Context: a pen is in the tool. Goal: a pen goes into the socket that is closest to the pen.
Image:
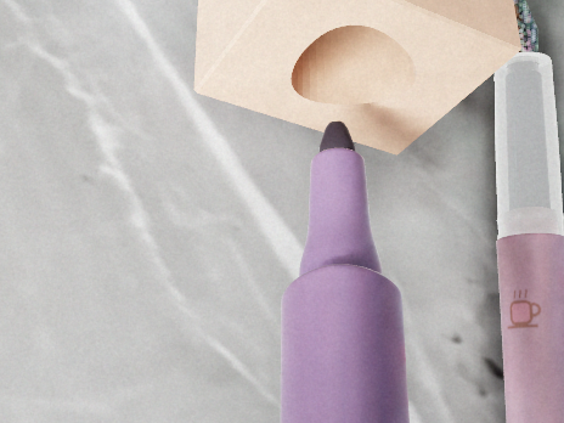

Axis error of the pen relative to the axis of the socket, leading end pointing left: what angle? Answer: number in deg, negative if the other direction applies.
-1
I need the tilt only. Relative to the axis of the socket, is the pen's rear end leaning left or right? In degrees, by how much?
Left, 1 deg
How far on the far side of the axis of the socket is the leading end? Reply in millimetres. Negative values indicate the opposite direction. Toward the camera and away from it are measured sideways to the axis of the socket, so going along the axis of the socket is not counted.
4
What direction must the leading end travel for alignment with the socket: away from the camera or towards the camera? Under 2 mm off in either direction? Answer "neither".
Towards
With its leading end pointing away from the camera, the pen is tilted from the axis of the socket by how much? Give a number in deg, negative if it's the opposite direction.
0
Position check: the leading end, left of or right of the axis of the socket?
Left
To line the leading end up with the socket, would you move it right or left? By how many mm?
Right, 3 mm
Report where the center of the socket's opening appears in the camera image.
(353, 70)
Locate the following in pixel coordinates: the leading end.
(336, 119)
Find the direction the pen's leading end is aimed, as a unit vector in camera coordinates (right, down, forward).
[-0.02, -0.88, 0.48]
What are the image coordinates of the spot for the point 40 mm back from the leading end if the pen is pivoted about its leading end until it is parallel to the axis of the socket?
(348, 395)
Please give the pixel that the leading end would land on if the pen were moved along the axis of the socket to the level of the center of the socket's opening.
(335, 86)
